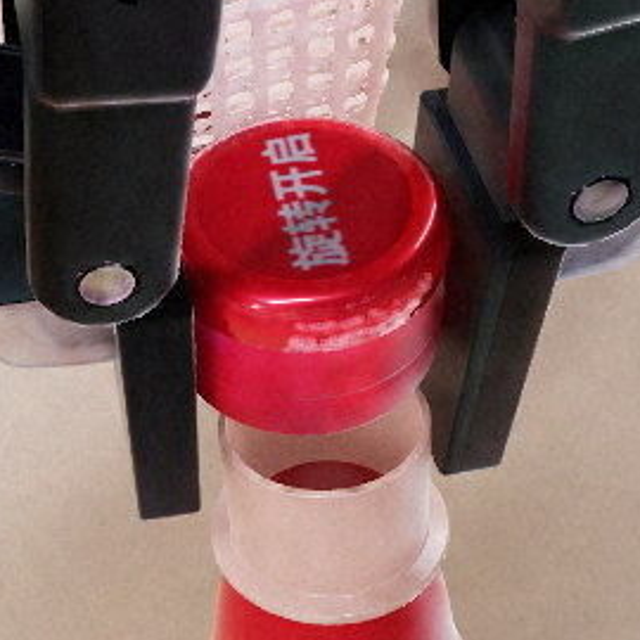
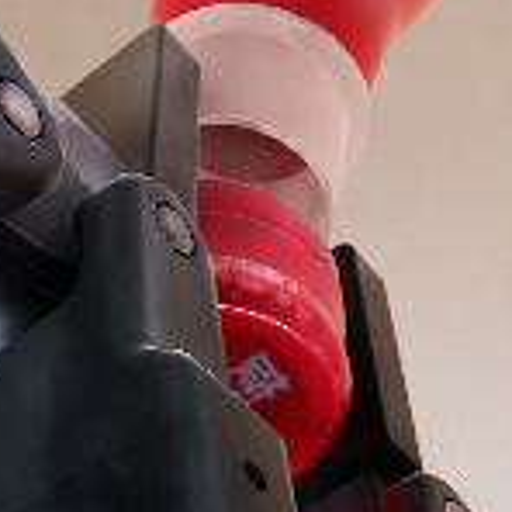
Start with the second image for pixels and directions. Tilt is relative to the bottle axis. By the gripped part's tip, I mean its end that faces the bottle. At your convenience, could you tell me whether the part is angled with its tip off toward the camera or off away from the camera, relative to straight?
Away
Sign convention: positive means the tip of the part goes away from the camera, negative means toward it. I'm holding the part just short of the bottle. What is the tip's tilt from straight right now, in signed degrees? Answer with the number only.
9
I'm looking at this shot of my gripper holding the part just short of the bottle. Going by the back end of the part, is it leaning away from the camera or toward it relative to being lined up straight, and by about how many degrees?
Toward the camera, 9°
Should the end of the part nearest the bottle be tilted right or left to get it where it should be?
right
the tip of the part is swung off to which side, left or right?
left
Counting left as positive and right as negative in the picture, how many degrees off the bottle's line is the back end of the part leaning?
-7°
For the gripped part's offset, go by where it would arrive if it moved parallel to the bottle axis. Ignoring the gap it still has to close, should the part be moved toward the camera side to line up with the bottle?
Yes
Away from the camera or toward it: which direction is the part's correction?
Toward the camera.
